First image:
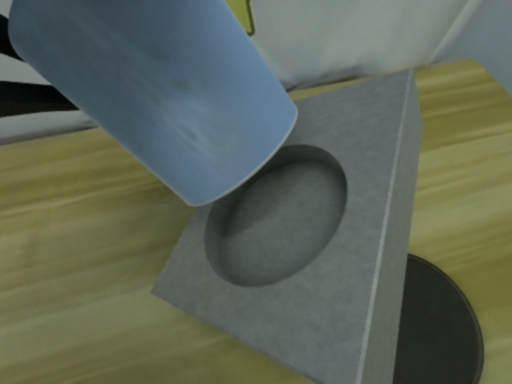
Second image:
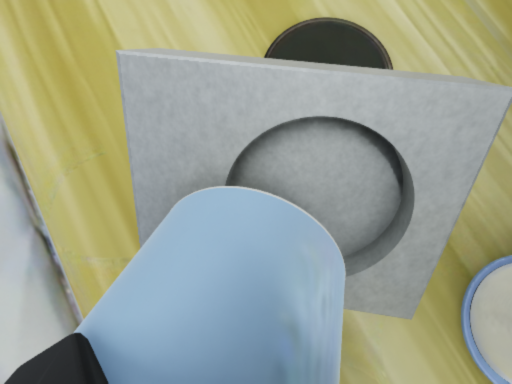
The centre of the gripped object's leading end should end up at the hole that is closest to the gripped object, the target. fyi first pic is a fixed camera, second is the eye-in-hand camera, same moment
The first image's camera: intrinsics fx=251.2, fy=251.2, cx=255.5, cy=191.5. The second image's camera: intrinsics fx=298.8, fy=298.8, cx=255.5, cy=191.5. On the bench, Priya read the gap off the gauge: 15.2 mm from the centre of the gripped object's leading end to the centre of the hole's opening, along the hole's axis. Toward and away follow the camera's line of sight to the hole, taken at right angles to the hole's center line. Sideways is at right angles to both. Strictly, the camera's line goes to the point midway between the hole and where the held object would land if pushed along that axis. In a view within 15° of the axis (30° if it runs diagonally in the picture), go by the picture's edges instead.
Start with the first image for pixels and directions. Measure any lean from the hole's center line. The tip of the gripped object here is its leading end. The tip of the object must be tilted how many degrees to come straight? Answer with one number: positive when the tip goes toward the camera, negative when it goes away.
-12°
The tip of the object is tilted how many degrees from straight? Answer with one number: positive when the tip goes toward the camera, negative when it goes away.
+12°
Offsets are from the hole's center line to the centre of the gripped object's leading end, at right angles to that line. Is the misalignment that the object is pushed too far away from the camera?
Yes
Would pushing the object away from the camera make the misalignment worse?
Yes
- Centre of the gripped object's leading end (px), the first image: [237, 152]
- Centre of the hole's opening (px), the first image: [265, 205]
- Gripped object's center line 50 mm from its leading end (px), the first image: [171, 77]
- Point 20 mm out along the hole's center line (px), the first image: [243, 182]
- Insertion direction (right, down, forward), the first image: [0.54, 0.56, 0.62]
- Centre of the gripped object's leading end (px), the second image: [249, 261]
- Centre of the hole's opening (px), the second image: [314, 209]
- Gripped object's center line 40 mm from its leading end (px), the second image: [215, 351]
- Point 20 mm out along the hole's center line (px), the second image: [316, 235]
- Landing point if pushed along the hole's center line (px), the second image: [254, 241]
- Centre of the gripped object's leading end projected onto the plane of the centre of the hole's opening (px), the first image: [252, 168]
